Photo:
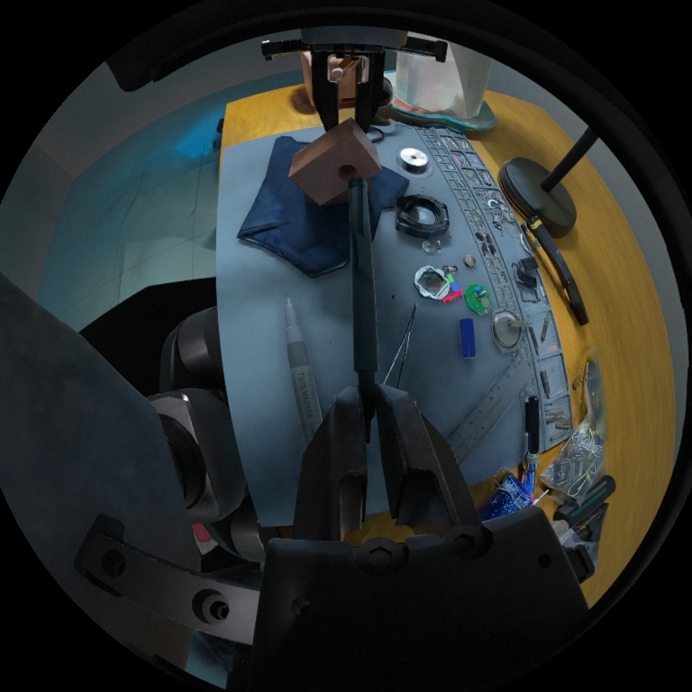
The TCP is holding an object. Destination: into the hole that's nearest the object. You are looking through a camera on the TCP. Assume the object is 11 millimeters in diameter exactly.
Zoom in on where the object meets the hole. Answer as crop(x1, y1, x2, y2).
crop(310, 150, 410, 250)
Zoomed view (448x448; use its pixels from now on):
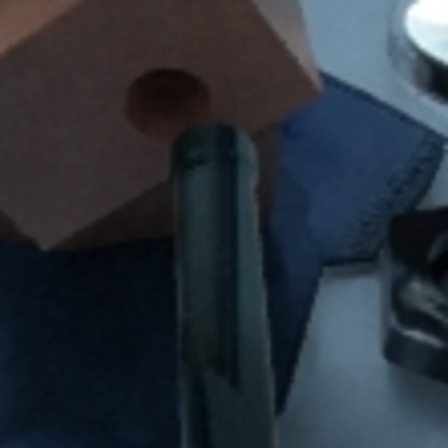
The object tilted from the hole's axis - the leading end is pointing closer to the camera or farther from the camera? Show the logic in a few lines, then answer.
If it were straight, the object would be seen about 32° from end-on
It's seen about 40° from end-on
Its back end leans 40 - 32 = 8° farther from the camera, so its leading end points closer to the camera
Final answer: closer
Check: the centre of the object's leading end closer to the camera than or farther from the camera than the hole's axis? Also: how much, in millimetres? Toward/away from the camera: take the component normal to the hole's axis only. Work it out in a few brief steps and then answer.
Leading end at (211, 149), hole at (168, 104)
Gap along the axis ≈ 7.7 mm
Pushed straight in, it lands at (209, 120)
Its miss has a component of 18.2 px farther from the camera
Scale that way ≈ 6.06 px/mm
Offset = 18.2 / 6.06 = 3.0 mm
Final answer: farther, 3.0 mm
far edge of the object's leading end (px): (213, 179)
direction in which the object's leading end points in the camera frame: [-0.02, -0.97, 0.23]
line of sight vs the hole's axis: 30°
